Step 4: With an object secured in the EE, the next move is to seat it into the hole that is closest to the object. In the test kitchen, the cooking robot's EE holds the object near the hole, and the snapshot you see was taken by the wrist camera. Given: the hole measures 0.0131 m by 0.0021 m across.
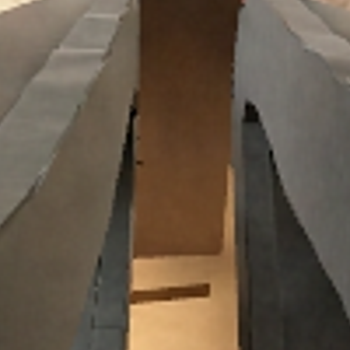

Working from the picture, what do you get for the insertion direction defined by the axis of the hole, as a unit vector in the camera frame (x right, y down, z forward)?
[0.17, 0.70, 0.70]
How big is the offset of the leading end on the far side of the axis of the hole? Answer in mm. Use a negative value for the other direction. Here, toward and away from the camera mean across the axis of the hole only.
2.5
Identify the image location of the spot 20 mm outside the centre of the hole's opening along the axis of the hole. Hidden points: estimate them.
[125, 193]
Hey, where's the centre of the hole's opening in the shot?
[160, 294]
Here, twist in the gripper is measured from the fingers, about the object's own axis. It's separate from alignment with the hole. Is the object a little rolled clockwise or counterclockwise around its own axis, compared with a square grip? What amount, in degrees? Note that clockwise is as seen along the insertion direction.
Counterclockwise, 3°
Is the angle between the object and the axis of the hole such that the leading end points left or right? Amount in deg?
Left, 10°
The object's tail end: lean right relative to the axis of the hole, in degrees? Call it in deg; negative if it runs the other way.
10
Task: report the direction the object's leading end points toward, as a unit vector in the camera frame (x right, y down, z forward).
[-0.04, 0.66, 0.75]
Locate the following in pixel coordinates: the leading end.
[175, 253]
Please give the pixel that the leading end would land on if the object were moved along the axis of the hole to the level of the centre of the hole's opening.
[181, 272]
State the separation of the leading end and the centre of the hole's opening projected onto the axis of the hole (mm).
4.0 mm
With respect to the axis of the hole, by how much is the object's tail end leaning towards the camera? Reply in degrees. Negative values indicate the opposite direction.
7
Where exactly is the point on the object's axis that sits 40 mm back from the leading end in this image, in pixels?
[181, 13]
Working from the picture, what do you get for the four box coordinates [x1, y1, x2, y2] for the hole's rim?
[110, 283, 210, 306]
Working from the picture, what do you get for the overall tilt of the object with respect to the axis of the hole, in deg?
12°
